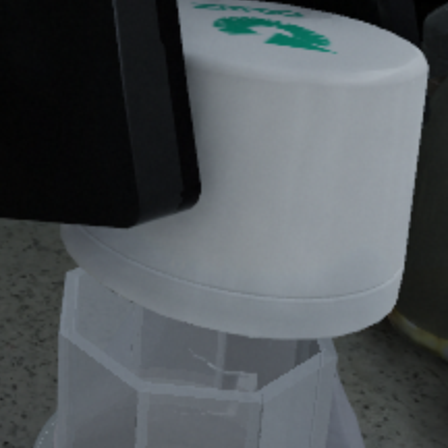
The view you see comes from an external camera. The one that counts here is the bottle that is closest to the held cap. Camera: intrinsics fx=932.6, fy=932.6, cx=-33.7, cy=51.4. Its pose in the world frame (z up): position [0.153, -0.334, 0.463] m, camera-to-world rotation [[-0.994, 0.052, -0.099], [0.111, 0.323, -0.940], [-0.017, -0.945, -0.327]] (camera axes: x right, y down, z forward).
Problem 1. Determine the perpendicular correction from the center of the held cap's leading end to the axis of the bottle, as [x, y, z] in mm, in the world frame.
[3.4, 2.0, 0.0]

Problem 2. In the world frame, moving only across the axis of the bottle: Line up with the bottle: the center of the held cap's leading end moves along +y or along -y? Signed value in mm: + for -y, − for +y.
-2.0

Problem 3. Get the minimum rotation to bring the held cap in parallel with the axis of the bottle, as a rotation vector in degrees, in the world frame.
[-3, 5, 0]

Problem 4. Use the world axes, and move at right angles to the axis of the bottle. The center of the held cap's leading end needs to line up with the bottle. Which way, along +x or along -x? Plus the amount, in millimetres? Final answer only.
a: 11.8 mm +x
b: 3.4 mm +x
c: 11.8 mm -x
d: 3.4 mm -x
b

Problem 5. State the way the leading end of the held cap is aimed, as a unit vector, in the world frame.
[0.09, 0.05, -0.99]

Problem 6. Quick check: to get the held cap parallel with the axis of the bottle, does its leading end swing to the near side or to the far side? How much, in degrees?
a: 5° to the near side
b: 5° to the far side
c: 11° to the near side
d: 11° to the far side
b

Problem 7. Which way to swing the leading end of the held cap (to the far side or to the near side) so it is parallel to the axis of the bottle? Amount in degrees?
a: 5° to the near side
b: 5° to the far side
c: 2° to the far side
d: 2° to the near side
b

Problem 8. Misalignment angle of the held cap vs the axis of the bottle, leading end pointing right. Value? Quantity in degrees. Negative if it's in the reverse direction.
-4

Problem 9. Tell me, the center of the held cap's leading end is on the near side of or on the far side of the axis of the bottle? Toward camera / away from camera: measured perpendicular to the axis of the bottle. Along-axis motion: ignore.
far side

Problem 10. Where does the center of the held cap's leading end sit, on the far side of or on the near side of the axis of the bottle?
far side

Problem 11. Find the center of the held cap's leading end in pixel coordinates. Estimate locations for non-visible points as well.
(221, 250)

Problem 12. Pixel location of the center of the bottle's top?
(191, 311)

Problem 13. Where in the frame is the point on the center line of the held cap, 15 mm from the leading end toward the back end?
(242, 110)

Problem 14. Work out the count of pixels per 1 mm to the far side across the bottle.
5.7

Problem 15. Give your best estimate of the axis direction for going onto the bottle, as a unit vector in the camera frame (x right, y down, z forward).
[0.02, 0.94, 0.33]

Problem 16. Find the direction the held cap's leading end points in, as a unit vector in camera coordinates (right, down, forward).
[-0.07, 0.96, 0.27]

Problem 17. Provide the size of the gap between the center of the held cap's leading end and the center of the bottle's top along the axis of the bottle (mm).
5.6

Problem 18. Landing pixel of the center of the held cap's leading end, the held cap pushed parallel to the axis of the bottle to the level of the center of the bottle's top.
(217, 297)
